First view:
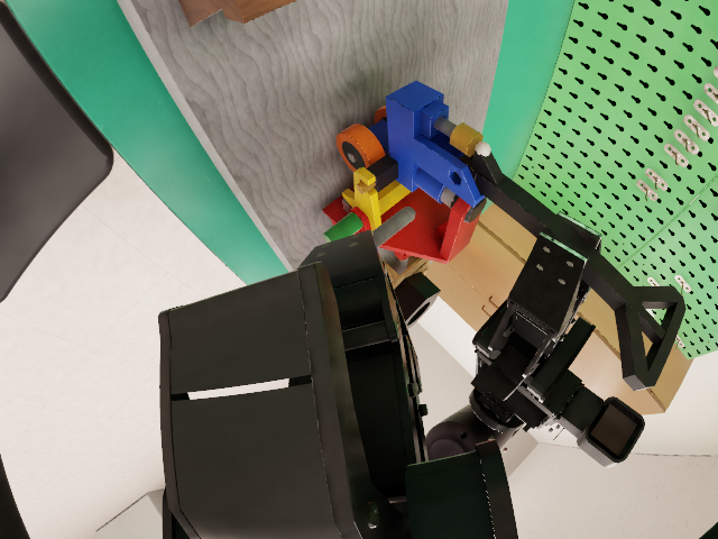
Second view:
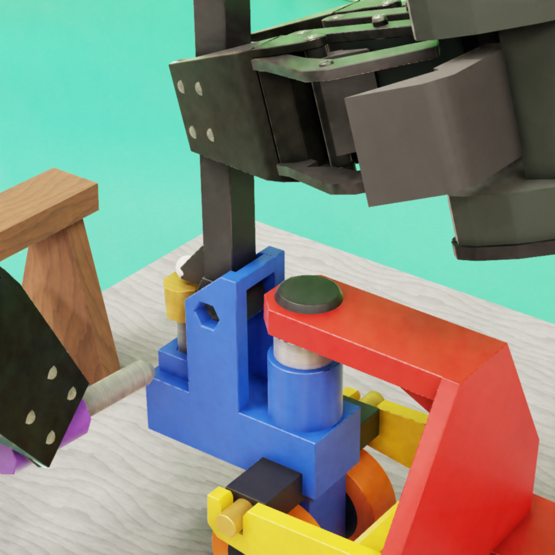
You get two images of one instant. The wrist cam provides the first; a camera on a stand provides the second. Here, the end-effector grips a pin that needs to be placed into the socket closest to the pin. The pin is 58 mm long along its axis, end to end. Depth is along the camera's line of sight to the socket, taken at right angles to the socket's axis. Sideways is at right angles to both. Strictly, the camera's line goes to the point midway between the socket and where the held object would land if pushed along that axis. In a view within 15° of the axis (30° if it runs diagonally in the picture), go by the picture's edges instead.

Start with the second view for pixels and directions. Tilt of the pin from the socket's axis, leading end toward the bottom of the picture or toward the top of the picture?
down

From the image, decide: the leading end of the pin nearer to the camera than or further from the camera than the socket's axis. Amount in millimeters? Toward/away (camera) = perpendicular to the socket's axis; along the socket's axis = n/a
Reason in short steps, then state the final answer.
The second view: leading end at (148, 369), socket at (206, 316)
The first view: leading end at (411, 211), socket at (454, 178)
Let g be the gap along the axis, d the offset away from the second view's camera, and s the offset downward in the second view
s ≈ 3.4 mm
In the second view it looks 23.5 mm out along the axis: 0.75 g + 0.66 d = 23.5
In the first view it looks -0.3 mm across the axis (down is positive): -0.93 d - 0.36 s = -0.3
Solving: g = 32.2 mm, d = -1.0 mm
So: 1.0 mm nearer

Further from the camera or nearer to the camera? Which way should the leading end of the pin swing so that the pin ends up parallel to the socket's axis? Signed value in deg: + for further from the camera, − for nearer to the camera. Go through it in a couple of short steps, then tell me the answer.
If it were straight, the pin would be seen about 52° from end-on
It's seen about 54° from end-on
Its tail end leans 54 - 52 = 2° further from the camera, so its leading end points nearer to the camera
So: 2
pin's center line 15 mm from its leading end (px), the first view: (391, 227)
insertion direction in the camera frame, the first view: [0.76, -0.62, 0.20]
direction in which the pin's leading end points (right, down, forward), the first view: [0.75, -0.60, 0.28]
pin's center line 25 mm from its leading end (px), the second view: (87, 403)
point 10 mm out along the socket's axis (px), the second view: (186, 329)
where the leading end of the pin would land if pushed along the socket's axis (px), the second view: (214, 324)
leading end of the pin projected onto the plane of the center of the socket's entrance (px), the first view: (451, 180)

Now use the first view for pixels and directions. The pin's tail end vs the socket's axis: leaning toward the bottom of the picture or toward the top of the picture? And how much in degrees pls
0°

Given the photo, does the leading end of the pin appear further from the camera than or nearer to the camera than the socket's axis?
further

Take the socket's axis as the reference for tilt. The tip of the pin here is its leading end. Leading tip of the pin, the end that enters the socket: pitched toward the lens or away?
Away
